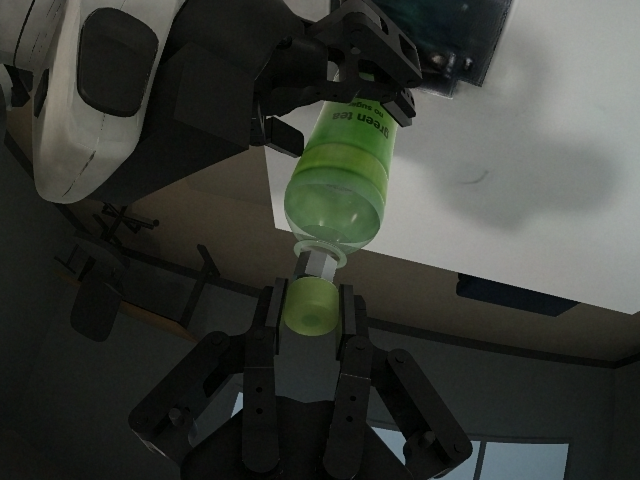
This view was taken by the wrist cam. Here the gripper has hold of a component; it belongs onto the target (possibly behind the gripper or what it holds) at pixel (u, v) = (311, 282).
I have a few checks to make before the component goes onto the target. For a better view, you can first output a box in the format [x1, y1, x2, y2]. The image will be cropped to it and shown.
[280, 230, 380, 330]
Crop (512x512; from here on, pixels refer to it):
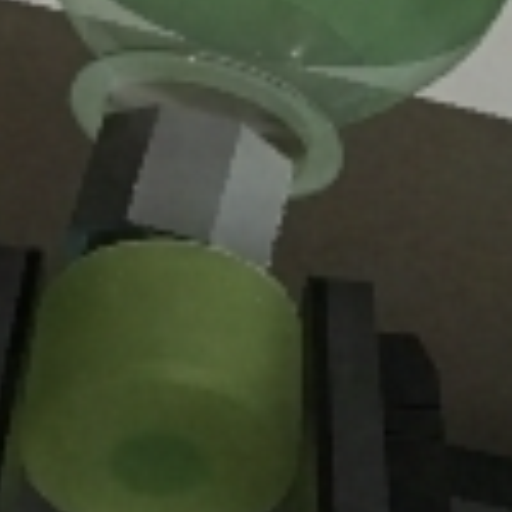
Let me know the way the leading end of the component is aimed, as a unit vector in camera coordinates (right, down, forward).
[0.04, -0.60, 0.80]
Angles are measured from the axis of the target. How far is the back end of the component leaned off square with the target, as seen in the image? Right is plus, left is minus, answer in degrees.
8°
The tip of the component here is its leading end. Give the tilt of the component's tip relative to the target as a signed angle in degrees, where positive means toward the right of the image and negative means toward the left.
-8°
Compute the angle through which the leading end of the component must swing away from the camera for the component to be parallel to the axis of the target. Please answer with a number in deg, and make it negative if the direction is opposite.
-24
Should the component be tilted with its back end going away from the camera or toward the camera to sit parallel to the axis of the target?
Away
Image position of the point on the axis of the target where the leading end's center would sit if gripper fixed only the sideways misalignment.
(143, 338)
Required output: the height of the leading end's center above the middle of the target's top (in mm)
8.3 mm
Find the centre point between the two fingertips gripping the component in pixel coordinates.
(165, 364)
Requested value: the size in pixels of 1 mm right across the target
9.0
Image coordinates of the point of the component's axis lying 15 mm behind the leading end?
(159, 442)
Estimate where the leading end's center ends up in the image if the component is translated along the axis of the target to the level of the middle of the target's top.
(186, 269)
